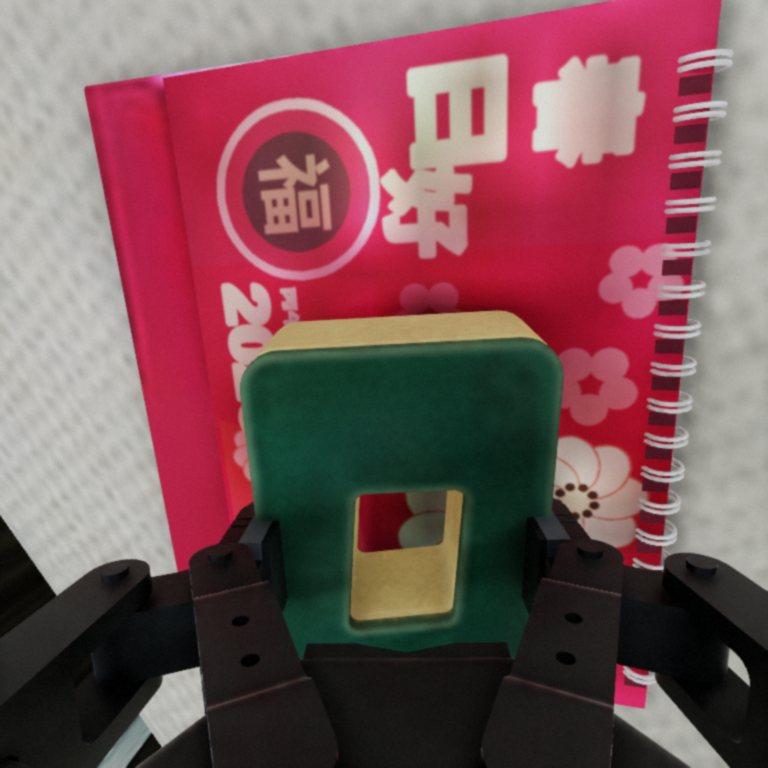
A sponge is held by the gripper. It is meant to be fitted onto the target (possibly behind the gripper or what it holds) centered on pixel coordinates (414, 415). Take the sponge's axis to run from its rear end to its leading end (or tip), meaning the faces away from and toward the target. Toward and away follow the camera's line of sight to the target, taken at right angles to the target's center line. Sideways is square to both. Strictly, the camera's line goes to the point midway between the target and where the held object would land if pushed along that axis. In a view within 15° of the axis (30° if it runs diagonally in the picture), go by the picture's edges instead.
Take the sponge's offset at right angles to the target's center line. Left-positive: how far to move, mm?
9 mm

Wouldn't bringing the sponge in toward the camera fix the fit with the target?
Yes

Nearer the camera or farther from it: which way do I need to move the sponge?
Nearer the camera.

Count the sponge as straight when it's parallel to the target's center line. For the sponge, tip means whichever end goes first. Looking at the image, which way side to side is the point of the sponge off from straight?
Left

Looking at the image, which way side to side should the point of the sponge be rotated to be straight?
Right

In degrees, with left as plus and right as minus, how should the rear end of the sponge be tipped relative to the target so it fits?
+13°

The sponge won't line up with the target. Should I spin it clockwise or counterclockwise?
Spin it 2° counterclockwise.

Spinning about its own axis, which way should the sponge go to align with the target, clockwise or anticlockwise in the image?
It should go anticlockwise.
